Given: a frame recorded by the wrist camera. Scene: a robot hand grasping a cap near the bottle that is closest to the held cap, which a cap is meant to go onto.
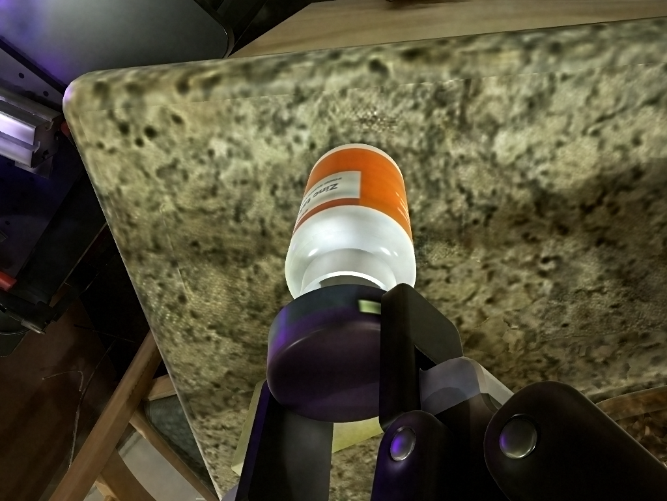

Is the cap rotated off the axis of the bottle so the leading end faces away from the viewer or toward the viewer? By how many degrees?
6° toward

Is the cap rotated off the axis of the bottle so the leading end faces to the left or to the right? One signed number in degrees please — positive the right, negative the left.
-8

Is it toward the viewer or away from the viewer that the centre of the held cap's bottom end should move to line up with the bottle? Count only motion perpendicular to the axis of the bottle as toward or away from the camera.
Away

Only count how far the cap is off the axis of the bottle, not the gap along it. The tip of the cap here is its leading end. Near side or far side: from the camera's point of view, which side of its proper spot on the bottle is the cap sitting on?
Near side
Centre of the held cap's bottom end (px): (343, 337)
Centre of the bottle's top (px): (347, 312)
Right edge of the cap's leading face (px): (416, 335)
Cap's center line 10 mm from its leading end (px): (346, 368)
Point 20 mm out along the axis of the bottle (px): (344, 355)
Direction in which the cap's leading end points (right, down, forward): [-0.07, -0.63, 0.78]
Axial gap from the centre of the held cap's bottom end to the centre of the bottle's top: 29.7 mm
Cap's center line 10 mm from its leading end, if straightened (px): (341, 365)
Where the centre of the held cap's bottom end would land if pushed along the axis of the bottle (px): (348, 273)
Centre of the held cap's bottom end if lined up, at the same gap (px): (342, 380)
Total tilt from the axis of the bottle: 10°
